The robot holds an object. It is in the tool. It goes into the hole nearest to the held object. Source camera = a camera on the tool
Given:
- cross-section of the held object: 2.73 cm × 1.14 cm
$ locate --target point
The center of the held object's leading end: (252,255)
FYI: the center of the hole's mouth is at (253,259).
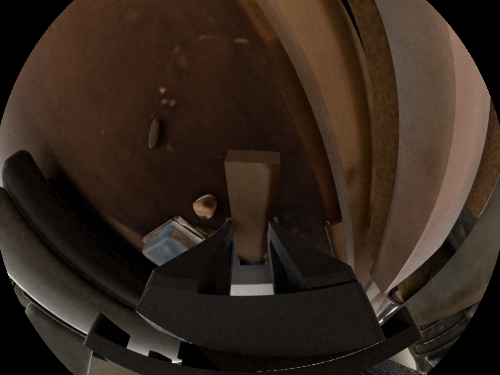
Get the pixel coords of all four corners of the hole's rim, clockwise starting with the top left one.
(239,255), (266,254), (267,264), (239,265)
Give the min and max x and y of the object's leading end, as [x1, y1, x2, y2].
[238, 249, 267, 261]
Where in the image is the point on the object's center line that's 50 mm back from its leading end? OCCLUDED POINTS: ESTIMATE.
(252,227)
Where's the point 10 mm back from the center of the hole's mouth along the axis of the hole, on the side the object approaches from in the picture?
(253,254)
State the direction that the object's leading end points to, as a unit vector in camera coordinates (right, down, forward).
[0.01, 0.73, 0.68]
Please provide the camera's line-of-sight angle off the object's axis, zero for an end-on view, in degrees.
25.1°
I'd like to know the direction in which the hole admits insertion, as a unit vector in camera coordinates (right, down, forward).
[-0.01, 0.83, 0.56]
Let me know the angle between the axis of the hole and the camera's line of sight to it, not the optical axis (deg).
32.5°
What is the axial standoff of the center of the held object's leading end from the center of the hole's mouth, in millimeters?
9.0 mm
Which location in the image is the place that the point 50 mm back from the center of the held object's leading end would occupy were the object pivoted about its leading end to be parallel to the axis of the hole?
(254,219)
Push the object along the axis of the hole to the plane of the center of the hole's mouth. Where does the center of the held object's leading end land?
(252,260)
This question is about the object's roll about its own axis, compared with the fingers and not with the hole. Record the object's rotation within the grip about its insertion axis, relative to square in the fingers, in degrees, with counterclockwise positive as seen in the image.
-6.9°
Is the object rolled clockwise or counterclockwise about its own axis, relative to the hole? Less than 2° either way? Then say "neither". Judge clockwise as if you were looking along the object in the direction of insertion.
clockwise
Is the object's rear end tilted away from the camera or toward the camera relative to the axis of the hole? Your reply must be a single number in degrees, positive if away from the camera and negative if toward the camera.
-8.9
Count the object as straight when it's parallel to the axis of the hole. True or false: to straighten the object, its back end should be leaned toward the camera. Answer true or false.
false
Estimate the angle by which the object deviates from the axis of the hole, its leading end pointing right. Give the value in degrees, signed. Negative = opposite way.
0.8
